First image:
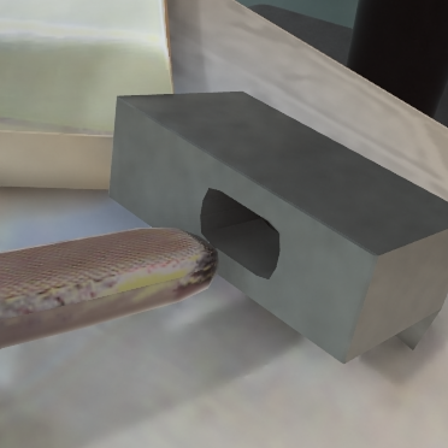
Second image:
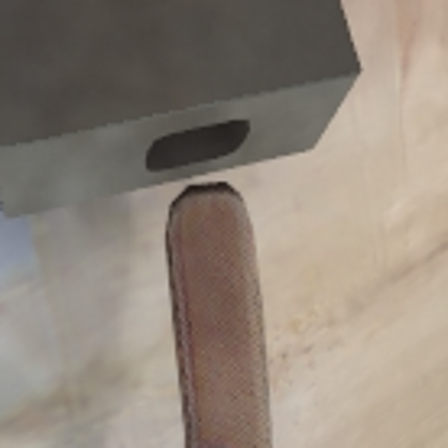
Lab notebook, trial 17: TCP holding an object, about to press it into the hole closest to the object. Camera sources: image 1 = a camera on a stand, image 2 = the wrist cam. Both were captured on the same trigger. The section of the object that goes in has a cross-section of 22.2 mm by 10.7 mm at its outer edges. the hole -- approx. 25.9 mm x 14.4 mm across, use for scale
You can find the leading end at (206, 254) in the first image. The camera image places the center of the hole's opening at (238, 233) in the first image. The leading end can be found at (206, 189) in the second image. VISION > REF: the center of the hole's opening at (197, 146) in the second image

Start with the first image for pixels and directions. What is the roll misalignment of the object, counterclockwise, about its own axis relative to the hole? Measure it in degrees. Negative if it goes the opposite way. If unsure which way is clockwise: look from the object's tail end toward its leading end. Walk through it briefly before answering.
Across its leading end, its midline runs from (206, 269) to (206, 238)
Matched to the hole, that would run from (204, 268) to (207, 239)
So it's rolled about 9° counterclockwise
Final answer: 9
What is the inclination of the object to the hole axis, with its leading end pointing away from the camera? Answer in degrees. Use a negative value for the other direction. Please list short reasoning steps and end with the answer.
If it were straight, the object would be seen about 52° from end-on
It's seen about 64° from end-on
Its tail end leans 64 - 52 = 12° away from the camera, so its leading end points toward the camera
Final answer: -12
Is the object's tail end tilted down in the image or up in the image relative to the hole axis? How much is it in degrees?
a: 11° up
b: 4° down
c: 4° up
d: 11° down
c
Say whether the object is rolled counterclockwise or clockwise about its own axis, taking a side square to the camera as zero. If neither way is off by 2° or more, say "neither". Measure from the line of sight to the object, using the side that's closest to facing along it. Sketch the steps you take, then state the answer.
Across its leading end, its midline runs from (206, 269) to (206, 238)
Square to the camera, that would run from (210, 271) to (202, 237)
So it's rolled about 27° clockwise
Final answer: clockwise
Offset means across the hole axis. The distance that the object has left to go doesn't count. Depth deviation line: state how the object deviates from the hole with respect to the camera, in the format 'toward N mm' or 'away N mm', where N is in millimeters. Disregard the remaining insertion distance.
away 1.8 mm
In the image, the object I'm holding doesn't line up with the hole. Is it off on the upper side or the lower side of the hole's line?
lower
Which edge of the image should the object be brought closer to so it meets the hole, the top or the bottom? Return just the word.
top
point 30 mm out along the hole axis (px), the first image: (124, 263)
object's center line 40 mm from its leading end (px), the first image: (8, 293)
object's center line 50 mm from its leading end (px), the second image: (219, 392)
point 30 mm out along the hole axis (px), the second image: (232, 264)
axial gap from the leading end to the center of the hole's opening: 9.1 mm
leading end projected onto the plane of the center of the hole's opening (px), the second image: (195, 154)
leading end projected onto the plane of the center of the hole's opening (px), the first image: (236, 245)
